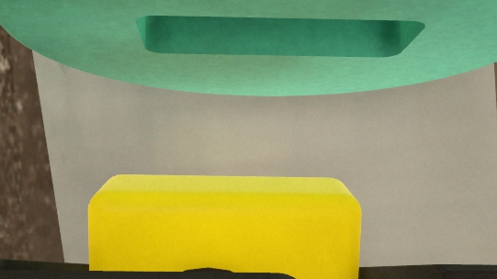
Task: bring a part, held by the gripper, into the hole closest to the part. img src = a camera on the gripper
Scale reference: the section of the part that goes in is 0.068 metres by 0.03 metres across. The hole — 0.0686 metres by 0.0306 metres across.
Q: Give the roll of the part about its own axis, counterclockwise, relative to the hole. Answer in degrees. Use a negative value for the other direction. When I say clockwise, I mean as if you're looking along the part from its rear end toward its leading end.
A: 1

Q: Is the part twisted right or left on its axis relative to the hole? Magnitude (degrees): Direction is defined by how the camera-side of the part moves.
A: Left, 1 deg

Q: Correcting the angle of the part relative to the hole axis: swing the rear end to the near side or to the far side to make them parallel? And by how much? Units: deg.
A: Near side, 17 deg

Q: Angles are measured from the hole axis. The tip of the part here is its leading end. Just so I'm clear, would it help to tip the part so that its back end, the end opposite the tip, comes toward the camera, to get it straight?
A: Yes

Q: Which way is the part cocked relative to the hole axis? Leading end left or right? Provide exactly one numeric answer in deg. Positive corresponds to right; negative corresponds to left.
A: 1

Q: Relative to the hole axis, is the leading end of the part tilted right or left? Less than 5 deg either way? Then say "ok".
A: ok

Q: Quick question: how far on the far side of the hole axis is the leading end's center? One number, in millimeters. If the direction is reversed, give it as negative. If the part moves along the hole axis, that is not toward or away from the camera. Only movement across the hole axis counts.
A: 11.5

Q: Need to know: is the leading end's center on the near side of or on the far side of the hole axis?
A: Far side

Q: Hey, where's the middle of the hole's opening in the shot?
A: (277, 38)

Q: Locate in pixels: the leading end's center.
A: (226, 183)

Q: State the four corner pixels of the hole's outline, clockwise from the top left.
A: (133, 14), (431, 21), (395, 57), (146, 53)

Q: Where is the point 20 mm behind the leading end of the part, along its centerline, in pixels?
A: (224, 256)

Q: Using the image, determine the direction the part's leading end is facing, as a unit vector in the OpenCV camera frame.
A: [0.02, -0.99, -0.17]

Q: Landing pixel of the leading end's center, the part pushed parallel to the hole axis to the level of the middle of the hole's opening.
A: (227, 51)

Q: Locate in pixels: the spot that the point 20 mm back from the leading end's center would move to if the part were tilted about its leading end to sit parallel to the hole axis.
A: (225, 260)
